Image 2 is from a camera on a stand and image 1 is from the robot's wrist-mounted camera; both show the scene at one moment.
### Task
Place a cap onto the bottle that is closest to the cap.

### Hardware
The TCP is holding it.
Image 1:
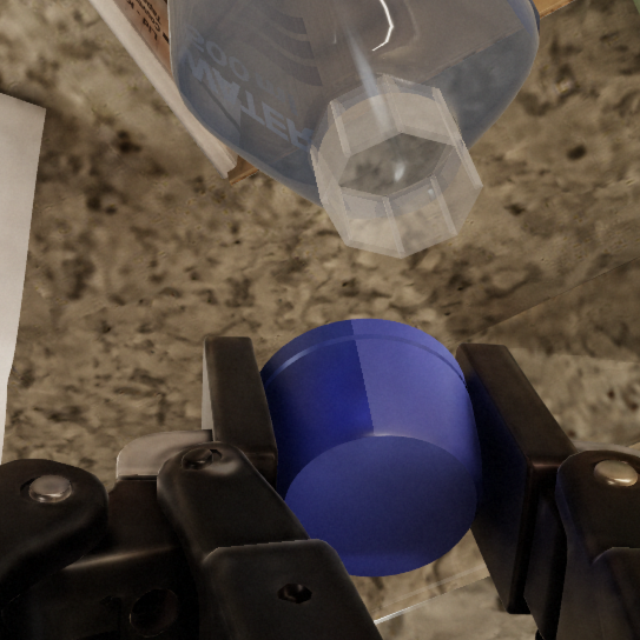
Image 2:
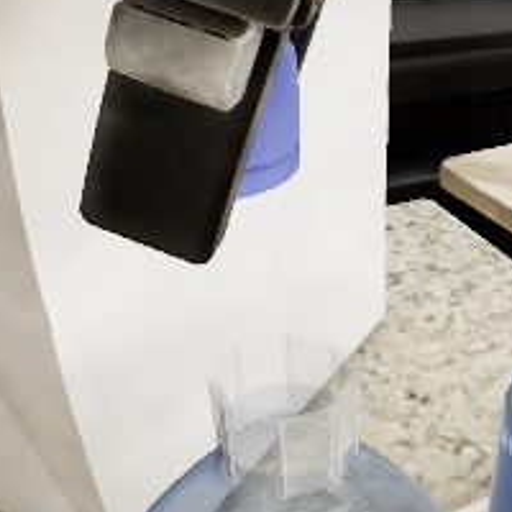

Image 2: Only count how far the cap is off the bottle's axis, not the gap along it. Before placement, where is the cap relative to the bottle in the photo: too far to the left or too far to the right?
It's too far to the left.
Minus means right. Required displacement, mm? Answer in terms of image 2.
-11 mm
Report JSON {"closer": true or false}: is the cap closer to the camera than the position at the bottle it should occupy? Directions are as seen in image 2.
{"closer": false}
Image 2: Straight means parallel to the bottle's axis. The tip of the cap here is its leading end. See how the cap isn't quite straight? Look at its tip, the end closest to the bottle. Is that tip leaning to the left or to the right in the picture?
Left
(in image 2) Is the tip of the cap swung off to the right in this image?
No.
